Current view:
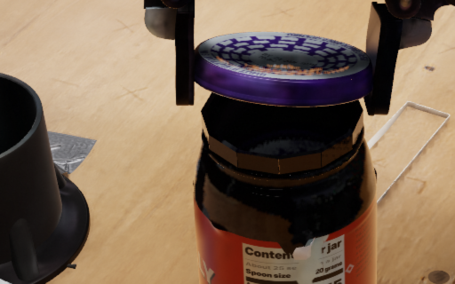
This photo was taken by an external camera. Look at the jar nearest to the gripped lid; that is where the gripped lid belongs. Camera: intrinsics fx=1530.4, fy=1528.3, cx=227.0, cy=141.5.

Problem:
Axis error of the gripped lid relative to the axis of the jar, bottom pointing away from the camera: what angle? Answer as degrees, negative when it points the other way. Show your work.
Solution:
Bottom at [282, 78]
10 mm back along its center line: [284, 52]
If it were straight, that would be at [281, 56]
The difference has a component of 4.6 px away from the camera
At about 1.52 px/mm, that's 4.6 / 1.52 = 3.0 mm
Its upper end leans asin(3.0 / 10) = 17° that way, so its bottom points towards the camera
=> -17
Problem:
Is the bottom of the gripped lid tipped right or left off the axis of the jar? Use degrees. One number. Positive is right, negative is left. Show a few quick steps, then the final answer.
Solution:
Bottom at [282, 78]
10 mm back along its center line: [284, 52]
If it were straight, that would be at [281, 56]
The difference has a component of 3.0 px right
At about 2.78 px/mm, that's 3.0 / 2.78 = 1.1 mm
Its upper end leans asin(1.1 / 10) = 6° that way, so its bottom points left
=> -6
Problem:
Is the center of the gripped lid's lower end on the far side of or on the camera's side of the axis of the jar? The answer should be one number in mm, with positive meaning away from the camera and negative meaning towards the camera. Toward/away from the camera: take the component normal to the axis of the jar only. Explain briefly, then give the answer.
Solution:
Bottom at [282, 78], jar at [282, 110]
Gap along the axis ≈ 18.6 mm
Pushed straight on, it lands at [283, 120]
Its miss has a component of 10.3 px towards the camera
Scale that way ≈ 1.56 px/mm
Offset = 10.3 / 1.56 = 6.6 mm
=> -6.6
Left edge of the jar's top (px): [201, 113]
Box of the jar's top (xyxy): [202, 65, 361, 158]
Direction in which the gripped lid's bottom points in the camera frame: [-0.06, 0.94, 0.33]
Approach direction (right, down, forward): [0.05, 0.80, 0.59]
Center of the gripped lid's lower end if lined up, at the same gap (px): [280, 68]
